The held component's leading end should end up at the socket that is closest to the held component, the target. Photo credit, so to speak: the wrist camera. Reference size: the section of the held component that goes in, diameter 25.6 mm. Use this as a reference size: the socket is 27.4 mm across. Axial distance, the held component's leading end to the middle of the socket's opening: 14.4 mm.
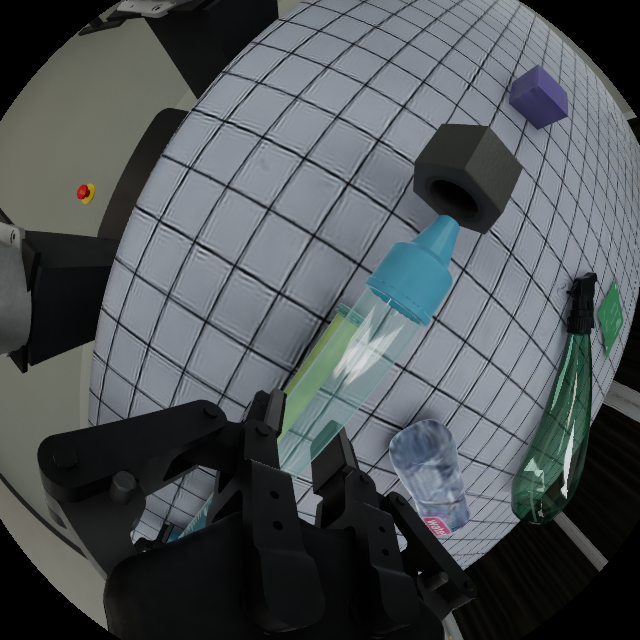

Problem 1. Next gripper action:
Shift the held component 4.0 mm to the left and 4.5 mm away from the viewer. Then slide it straight in.
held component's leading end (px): (450, 221)
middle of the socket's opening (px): (453, 199)
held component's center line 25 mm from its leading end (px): (423, 263)
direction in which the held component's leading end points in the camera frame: [0.57, -0.81, -0.12]
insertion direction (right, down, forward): [0.56, -0.82, -0.12]
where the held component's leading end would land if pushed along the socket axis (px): (462, 200)
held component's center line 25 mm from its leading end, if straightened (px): (423, 264)
